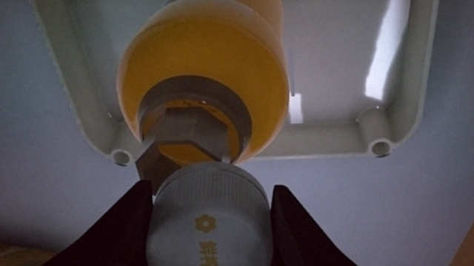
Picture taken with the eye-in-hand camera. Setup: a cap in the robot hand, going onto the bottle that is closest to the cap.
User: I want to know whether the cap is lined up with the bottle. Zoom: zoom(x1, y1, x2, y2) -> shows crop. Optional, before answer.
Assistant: zoom(60, 16, 310, 266)
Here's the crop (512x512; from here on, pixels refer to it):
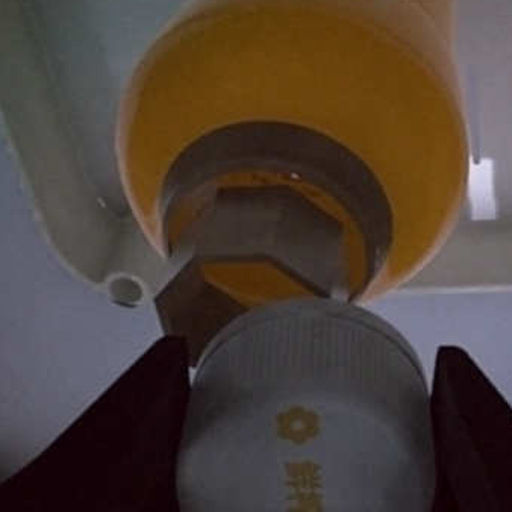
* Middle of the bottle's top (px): [247, 325]
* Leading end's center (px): [310, 399]
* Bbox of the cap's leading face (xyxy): [193, 295, 428, 492]
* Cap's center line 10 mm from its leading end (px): [308, 445]
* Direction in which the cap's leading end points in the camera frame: [-0.02, -0.42, 0.91]
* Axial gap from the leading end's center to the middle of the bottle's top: 7 mm
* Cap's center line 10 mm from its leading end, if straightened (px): [300, 458]
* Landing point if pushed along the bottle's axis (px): [317, 364]
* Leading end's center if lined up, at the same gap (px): [237, 359]

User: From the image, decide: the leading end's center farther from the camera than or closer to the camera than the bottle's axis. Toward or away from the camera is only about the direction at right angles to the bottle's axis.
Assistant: Farther

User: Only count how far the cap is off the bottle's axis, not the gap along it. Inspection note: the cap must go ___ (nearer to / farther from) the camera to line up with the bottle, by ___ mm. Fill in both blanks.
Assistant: Nearer to, 4 mm

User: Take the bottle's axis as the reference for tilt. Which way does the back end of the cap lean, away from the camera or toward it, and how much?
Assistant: Toward the camera, 12.8 degrees.

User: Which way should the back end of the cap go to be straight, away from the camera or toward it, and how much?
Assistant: Away from the camera, 12.8 degrees.

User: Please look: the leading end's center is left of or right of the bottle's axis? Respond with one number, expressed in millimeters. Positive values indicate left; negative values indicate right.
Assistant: -10

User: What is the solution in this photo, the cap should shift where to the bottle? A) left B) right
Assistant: A
